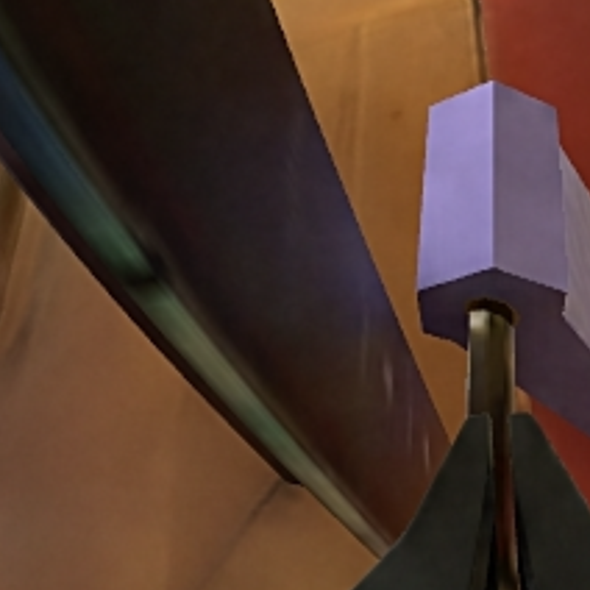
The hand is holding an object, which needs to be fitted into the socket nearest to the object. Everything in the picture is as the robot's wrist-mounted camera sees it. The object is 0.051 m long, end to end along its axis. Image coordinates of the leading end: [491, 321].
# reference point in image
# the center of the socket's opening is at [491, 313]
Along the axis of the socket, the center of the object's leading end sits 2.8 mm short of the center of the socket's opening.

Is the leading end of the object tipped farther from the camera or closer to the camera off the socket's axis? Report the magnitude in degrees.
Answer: farther, 2 degrees

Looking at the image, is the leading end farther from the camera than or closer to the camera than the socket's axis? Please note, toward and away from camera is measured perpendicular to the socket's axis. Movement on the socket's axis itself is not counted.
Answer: closer
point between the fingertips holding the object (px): [501, 445]
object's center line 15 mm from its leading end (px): [491, 403]
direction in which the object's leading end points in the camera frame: [0.00, -0.80, 0.60]
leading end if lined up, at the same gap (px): [491, 327]
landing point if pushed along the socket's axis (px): [491, 307]
